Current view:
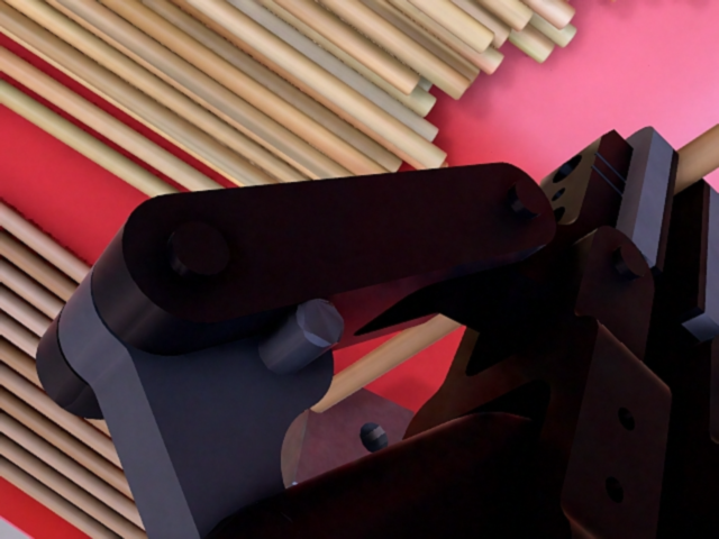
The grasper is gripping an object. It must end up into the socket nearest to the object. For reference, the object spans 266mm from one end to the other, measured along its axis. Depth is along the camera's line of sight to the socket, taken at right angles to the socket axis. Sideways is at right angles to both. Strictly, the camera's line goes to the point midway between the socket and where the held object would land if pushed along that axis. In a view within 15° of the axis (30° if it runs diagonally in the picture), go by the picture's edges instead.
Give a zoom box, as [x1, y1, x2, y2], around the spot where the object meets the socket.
[230, 260, 490, 520]
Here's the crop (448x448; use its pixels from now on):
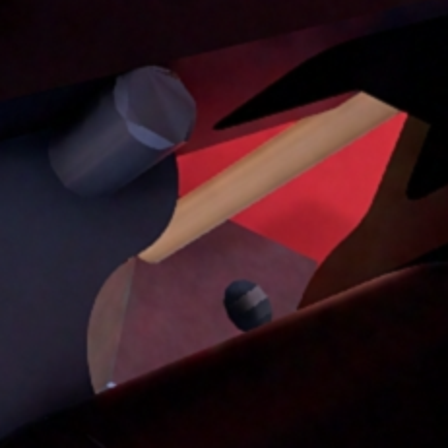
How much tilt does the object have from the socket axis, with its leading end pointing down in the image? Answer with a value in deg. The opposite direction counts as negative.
-5
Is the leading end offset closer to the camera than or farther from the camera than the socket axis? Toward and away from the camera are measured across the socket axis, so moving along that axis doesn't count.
closer
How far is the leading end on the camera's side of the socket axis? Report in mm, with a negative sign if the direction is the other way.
12.0
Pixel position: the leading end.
(147, 244)
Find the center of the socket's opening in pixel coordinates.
(248, 306)
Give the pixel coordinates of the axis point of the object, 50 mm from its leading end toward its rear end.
(335, 124)
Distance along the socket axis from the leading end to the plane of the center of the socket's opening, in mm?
2.5 mm
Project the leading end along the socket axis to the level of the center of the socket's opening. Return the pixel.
(140, 250)
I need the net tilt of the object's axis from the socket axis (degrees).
5 deg
